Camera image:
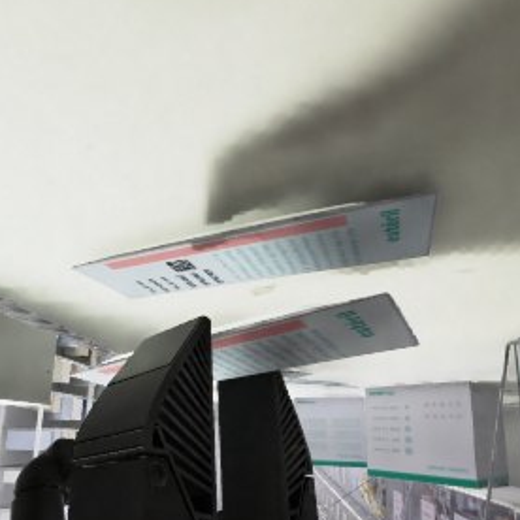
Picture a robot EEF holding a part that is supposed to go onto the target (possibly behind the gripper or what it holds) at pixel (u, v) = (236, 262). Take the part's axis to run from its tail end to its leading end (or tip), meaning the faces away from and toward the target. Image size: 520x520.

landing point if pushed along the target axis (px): (219, 267)
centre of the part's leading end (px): (217, 341)
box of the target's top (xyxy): [67, 190, 441, 299]
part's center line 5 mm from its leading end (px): (216, 354)

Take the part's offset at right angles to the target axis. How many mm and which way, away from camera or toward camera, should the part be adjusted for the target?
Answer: 5.0 mm toward the camera.

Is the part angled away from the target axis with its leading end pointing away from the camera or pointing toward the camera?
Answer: away

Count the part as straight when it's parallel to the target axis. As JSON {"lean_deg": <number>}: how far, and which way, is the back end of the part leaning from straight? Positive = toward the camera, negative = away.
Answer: {"lean_deg": 9}
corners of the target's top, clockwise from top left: (67, 267), (441, 190), (430, 256), (131, 299)

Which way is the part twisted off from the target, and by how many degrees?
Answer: Counterclockwise, 11°

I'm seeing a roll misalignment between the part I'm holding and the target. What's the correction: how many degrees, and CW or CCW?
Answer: 11° CW
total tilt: 9 degrees
